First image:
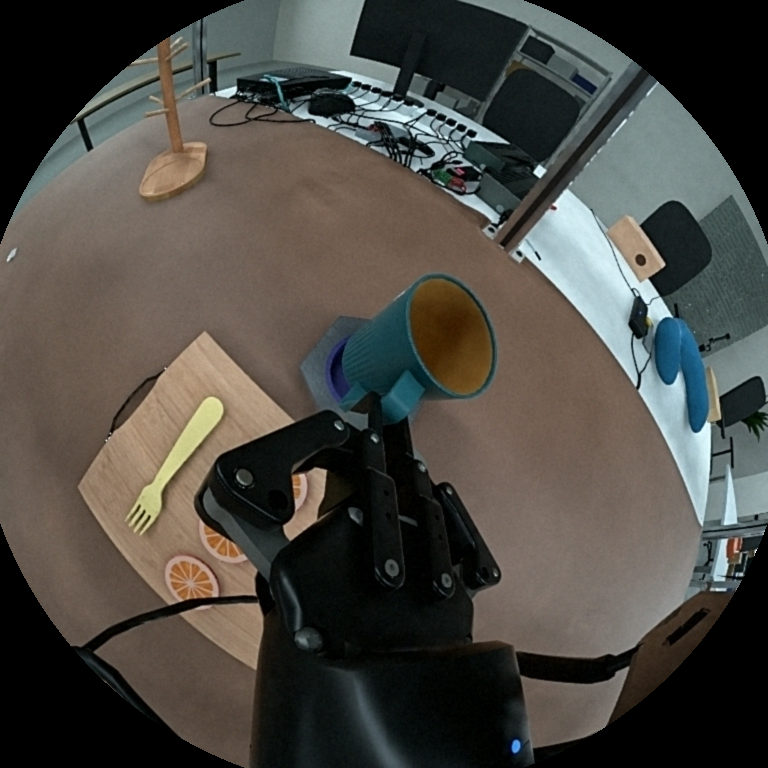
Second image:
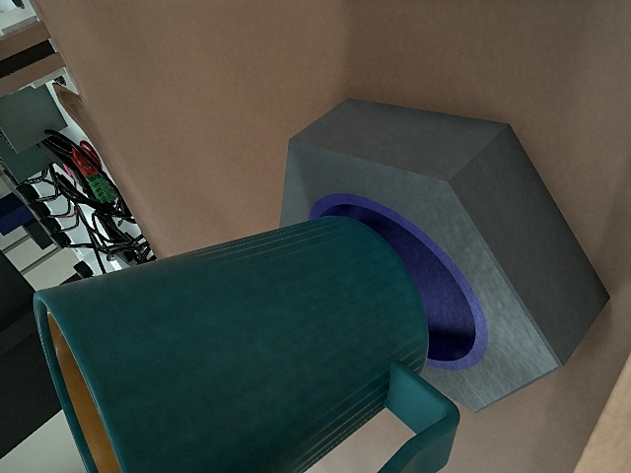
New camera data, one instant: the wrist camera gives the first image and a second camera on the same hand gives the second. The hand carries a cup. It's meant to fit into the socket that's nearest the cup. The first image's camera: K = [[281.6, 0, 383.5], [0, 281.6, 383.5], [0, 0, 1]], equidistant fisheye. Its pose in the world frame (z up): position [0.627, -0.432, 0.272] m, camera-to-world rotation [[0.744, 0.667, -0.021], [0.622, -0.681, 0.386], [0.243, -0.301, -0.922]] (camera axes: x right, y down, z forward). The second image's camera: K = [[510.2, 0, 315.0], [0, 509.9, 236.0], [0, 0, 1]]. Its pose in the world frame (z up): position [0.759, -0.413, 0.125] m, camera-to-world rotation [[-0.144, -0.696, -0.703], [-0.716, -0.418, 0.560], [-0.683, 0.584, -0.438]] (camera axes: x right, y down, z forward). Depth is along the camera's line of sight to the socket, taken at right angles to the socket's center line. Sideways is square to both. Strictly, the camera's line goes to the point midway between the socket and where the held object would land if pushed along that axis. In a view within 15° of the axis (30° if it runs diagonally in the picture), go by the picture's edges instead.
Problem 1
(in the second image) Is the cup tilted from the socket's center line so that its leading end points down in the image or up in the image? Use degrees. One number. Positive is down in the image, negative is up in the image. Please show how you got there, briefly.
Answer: Leading end at (357, 303)
50 mm back along its center line: (241, 360)
If it were straight, that would be at (258, 401)
The difference has a component of 39.5 px up in the image
At about 3.14 px/mm, that's 39.5 / 3.14 = 12.6 mm
Its back end leans asin(12.6 / 50) = 15° that way, so its leading end points down in the image
So: 15
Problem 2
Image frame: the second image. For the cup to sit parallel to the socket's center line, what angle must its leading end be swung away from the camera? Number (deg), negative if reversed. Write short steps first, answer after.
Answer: If it were straight, the cup would be seen about 66° from end-on
It's seen about 54° from end-on
Its back end leans 66 - 54 = 12° towards the camera, so its leading end points away from the camera
So: -12
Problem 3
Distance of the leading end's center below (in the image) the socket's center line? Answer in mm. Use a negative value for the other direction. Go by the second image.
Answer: -3.2
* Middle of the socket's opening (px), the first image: (370, 372)
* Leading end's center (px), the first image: (377, 365)
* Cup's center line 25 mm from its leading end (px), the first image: (393, 359)
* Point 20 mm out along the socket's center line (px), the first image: (375, 364)
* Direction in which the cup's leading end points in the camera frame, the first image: [-0.53, 0.16, 0.83]
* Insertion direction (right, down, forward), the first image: [-0.24, 0.30, 0.92]
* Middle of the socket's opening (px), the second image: (387, 286)
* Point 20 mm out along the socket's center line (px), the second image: (353, 320)
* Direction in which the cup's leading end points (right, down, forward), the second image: [0.77, -0.28, 0.56]
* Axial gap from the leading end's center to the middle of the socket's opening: 13.9 mm
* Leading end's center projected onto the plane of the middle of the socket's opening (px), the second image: (381, 280)
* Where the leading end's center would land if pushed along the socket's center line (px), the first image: (373, 371)
